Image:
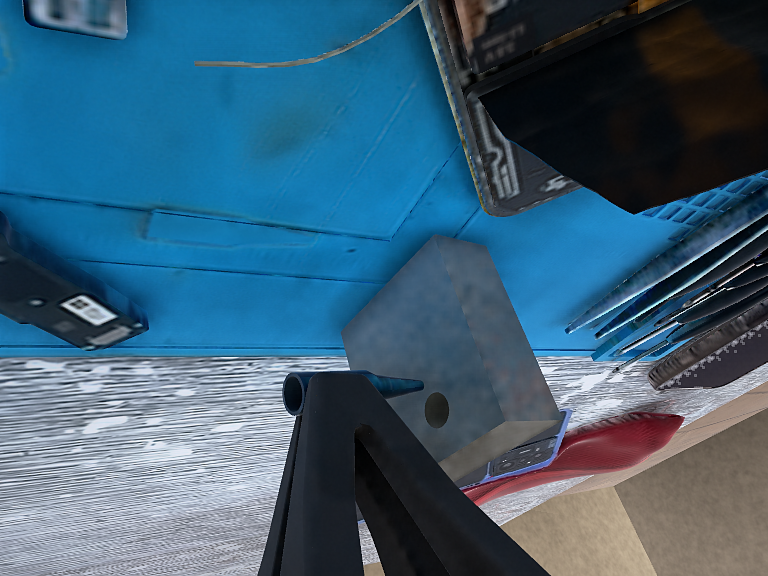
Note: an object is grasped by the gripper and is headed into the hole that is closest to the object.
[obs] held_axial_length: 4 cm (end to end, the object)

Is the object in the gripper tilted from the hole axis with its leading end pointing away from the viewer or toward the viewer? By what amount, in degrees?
away, 2°
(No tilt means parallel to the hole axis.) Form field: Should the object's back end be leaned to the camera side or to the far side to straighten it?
The back end should be leaned 2° to the far side.
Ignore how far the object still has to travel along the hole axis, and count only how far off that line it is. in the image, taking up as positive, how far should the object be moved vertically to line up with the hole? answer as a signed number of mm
-6.5 mm
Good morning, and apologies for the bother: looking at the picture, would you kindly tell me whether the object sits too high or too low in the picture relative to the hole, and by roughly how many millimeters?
Too high, by 6.5 mm
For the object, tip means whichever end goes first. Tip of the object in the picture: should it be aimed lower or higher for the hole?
lower
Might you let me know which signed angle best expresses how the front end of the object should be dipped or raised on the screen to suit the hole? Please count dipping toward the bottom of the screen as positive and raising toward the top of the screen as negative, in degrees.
+4°
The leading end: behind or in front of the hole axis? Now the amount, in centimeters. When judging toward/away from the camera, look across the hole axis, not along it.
behind, 0.44 cm
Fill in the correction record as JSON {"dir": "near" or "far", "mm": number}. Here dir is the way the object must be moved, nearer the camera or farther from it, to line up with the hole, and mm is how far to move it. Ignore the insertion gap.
{"dir": "near", "mm": 4.4}
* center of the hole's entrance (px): [436, 410]
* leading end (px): [421, 385]
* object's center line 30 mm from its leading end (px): [329, 391]
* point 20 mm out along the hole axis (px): [375, 410]
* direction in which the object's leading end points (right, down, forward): [0.77, 0.06, 0.63]
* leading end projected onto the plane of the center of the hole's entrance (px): [425, 385]
